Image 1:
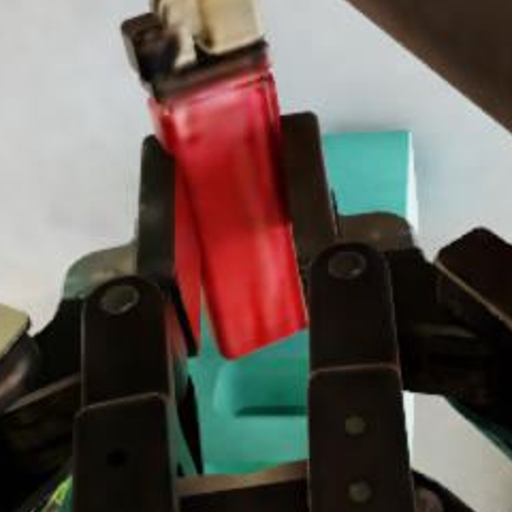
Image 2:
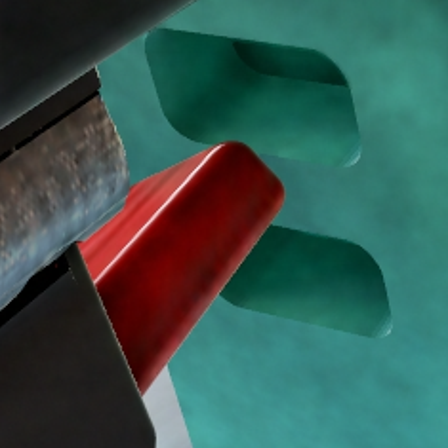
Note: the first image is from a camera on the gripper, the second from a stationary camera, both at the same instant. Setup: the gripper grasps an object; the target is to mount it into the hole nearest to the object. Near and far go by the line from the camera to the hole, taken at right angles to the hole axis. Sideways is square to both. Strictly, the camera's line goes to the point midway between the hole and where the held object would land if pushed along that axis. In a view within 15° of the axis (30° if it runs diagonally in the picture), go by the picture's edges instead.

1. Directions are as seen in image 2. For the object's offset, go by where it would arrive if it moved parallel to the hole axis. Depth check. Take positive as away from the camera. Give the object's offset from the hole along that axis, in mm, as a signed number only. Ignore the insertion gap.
+1.7
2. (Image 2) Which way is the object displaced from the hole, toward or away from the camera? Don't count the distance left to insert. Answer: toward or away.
away
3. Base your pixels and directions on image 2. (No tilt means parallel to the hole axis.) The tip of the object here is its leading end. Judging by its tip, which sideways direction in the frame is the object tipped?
Left
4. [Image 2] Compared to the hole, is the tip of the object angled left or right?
Left.
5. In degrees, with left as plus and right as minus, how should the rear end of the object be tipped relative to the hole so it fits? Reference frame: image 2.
+4°
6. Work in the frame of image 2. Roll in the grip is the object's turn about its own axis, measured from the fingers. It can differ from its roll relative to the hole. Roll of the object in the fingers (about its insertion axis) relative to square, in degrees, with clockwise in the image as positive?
-21°
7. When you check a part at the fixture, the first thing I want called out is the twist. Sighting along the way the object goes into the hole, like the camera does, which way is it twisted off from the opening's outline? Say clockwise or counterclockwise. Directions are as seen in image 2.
counterclockwise
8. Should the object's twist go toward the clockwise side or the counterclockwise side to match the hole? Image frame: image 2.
clockwise
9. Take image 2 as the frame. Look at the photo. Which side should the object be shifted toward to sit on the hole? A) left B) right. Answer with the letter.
A
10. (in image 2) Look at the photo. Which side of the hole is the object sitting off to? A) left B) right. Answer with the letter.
B
